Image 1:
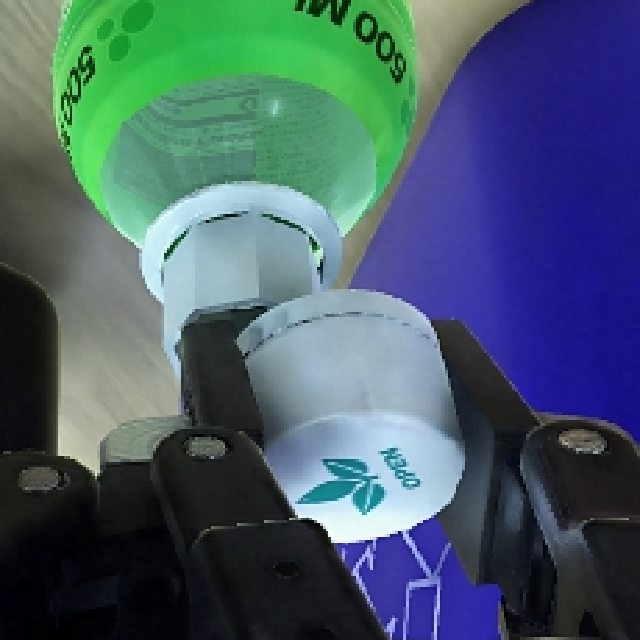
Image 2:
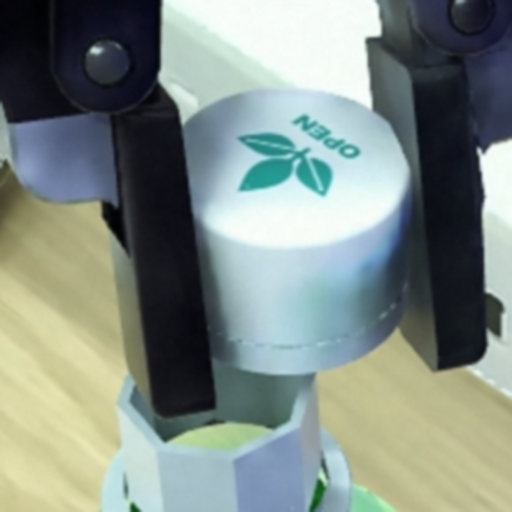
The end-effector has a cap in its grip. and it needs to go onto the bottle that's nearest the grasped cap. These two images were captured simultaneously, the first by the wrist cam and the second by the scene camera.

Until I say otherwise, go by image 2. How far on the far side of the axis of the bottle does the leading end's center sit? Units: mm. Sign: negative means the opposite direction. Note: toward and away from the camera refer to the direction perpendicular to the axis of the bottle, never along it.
+8.5
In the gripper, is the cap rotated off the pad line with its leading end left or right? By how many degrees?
0 degrees
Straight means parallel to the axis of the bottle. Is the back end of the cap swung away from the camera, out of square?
Yes
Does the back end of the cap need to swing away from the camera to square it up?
No
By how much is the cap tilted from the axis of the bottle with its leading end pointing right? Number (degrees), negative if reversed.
-3
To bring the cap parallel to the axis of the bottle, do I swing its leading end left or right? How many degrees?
Right, 3 degrees
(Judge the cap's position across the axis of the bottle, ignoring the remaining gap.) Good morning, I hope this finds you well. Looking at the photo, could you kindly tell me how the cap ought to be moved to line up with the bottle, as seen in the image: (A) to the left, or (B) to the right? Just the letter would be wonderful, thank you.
A
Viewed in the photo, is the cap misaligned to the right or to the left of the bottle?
Right
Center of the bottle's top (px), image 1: (245, 352)
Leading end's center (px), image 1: (329, 361)
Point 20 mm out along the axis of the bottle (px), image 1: (251, 465)
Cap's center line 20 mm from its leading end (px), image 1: (351, 479)
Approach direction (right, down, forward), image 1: [0.03, -0.76, 0.64]
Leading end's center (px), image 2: (287, 292)
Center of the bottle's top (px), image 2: (216, 387)
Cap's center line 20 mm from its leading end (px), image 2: (287, 166)
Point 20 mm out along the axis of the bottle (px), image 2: (205, 269)
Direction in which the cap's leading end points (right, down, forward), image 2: [-0.04, 0.72, 0.70]
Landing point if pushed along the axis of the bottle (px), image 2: (290, 331)
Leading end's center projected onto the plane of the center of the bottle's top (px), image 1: (325, 324)
